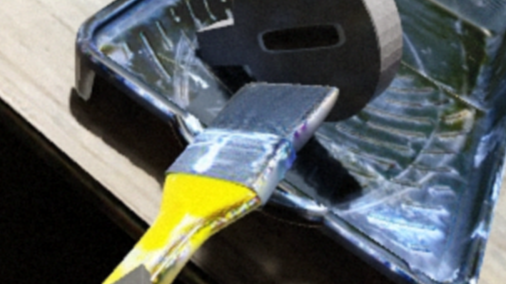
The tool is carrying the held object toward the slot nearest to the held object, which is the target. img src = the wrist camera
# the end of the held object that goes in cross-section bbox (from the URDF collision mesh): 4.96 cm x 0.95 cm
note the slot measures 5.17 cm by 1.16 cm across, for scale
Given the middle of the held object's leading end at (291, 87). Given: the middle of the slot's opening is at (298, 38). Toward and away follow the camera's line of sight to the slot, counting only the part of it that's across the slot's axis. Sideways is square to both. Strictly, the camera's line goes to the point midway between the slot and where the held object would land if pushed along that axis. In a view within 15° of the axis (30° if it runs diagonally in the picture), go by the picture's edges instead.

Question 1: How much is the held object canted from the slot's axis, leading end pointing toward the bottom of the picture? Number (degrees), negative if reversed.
-13
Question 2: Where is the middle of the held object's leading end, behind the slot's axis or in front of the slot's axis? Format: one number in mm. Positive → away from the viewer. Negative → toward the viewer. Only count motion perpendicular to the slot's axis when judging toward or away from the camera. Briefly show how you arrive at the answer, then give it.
Leading end at (291, 87), slot at (298, 38)
Gap along the axis ≈ 27.1 mm
Pushed straight in, it lands at (326, 65)
Its miss has a component of 9.9 px toward the viewer
Scale that way ≈ 1.43 px/mm
Offset = 9.9 / 1.43 = 6.9 mm
=> -6.9
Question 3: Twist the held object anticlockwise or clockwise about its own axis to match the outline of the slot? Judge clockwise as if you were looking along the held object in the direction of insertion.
Anticlockwise
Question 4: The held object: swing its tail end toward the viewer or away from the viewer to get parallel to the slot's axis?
Away
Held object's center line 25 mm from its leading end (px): (265, 120)
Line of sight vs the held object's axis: 46°
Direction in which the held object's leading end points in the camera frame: [0.49, -0.50, 0.72]
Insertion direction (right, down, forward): [0.66, -0.34, 0.67]
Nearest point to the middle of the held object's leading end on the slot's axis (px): (262, 58)
